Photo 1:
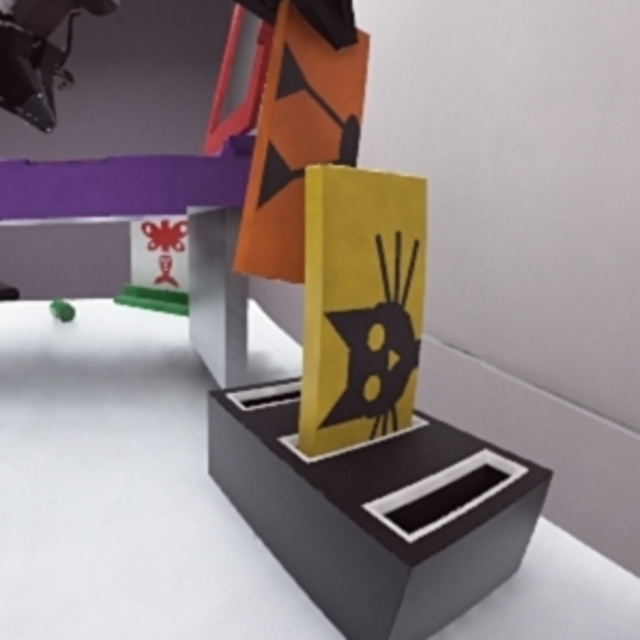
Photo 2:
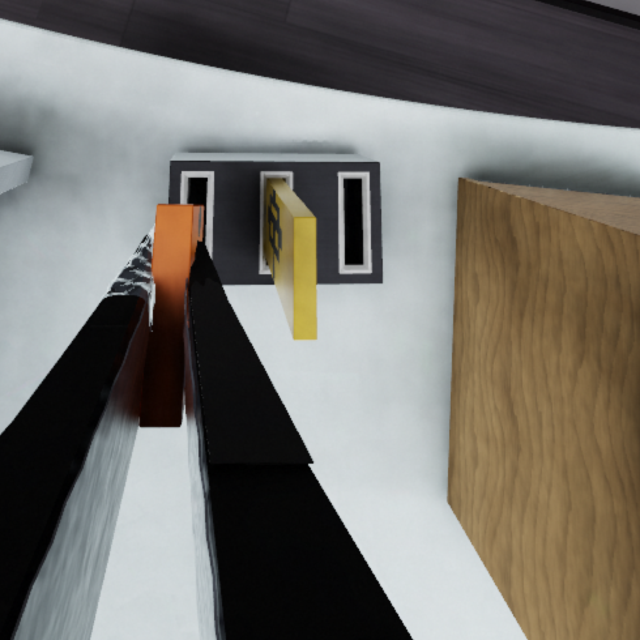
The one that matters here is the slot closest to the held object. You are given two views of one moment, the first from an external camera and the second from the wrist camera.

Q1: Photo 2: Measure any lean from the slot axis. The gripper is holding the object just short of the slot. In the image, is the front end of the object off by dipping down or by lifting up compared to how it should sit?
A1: down
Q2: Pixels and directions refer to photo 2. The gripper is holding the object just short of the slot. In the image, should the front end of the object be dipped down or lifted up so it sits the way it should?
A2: up
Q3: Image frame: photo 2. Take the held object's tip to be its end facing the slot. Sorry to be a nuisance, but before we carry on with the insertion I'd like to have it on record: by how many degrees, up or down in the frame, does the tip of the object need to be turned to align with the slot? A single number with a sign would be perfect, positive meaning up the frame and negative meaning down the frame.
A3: +12°
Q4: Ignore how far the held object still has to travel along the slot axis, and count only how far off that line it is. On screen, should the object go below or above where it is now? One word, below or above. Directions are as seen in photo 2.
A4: above
